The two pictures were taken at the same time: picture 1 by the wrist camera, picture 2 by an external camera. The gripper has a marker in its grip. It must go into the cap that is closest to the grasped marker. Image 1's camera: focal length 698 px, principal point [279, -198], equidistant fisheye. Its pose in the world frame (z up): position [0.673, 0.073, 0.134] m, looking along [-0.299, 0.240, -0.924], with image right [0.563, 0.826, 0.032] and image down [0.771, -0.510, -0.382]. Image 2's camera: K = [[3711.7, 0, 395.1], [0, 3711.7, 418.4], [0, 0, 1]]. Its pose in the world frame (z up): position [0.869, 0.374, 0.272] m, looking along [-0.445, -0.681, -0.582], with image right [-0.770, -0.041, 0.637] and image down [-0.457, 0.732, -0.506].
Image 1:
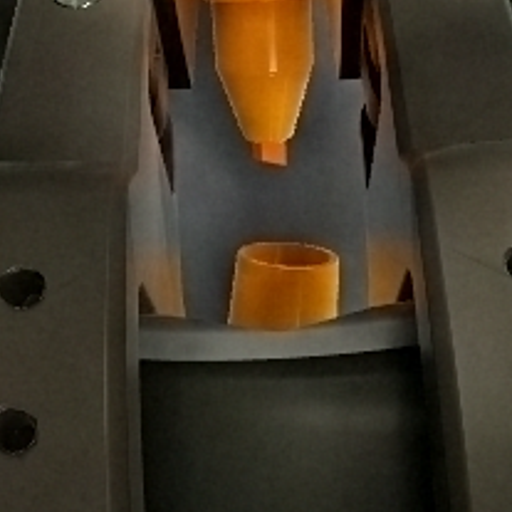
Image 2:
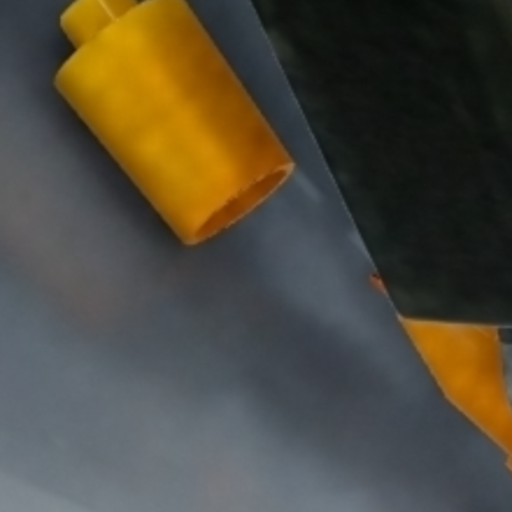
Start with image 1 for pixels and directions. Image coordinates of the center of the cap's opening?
[288, 254]

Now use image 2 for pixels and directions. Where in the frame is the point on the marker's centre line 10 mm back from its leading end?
[444, 323]

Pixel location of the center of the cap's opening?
[240, 204]

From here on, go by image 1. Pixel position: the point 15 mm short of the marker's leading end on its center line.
[268, 70]

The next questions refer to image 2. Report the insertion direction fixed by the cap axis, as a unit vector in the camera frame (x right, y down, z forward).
[-0.59, -0.80, 0.09]

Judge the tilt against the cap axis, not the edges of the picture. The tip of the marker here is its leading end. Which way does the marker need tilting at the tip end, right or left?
Right

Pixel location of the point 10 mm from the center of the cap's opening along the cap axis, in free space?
[290, 272]

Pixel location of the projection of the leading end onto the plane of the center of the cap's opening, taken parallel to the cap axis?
[298, 158]

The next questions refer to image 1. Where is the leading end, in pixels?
[273, 167]

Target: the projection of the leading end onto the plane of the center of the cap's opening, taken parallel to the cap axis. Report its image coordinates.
[265, 267]

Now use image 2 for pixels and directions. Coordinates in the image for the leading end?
[379, 267]

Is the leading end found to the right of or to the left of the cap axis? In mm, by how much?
8.7 mm right

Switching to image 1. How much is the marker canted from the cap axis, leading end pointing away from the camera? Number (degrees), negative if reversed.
10

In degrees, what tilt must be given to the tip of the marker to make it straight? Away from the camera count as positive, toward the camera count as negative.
-10°
